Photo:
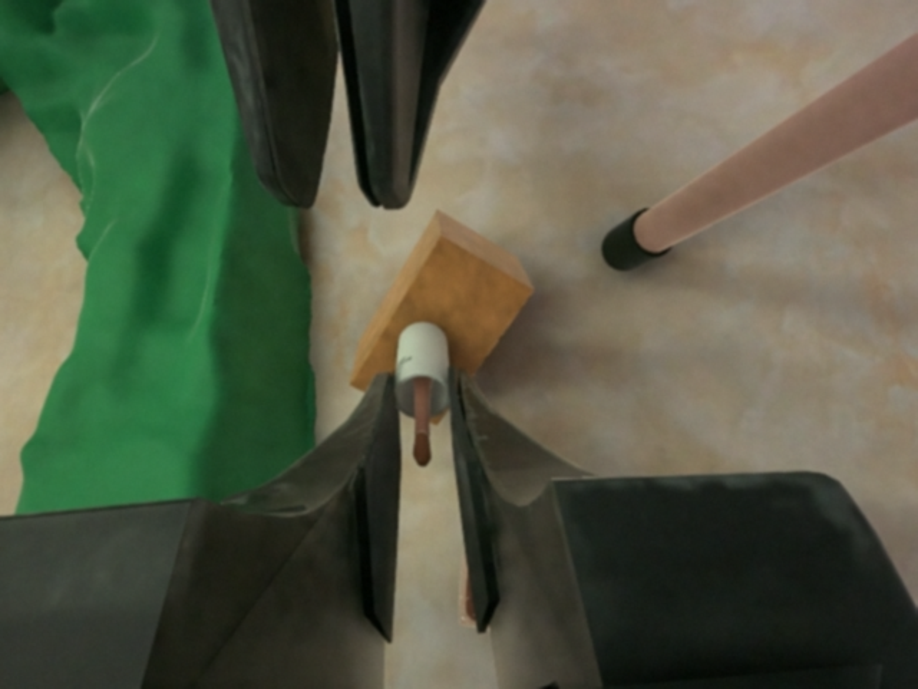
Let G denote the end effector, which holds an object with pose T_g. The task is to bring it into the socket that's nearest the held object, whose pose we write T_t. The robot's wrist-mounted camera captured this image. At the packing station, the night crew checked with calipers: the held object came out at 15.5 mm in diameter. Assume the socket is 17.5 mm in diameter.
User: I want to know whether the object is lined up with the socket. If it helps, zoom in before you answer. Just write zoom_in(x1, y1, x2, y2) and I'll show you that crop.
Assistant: zoom_in(270, 210, 510, 450)
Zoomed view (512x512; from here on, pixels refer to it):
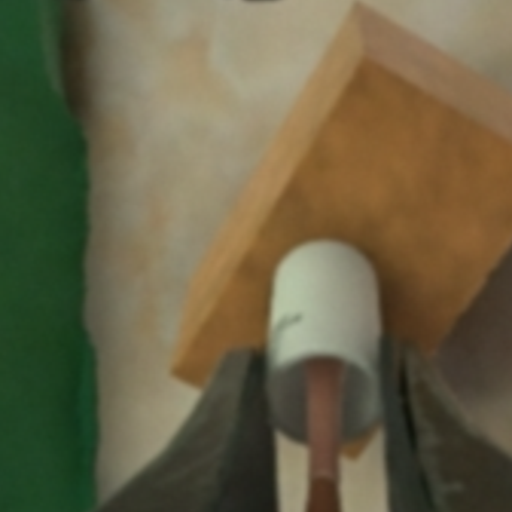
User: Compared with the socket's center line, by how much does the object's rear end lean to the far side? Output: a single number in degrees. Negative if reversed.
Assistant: 1
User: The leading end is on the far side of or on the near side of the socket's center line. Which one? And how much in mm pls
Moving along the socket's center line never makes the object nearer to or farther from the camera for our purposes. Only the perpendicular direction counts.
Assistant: Near side, 5 mm
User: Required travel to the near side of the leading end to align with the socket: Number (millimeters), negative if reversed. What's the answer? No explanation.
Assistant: -5
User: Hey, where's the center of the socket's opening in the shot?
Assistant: (322,304)
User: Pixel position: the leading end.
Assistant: (325,284)
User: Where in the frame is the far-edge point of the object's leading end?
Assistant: (326,329)
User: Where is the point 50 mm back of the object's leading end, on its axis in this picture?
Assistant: (323,494)
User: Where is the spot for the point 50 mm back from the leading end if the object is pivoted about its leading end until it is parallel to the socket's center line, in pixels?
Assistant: (328,490)
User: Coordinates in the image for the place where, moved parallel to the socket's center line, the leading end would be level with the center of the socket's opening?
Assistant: (325,278)
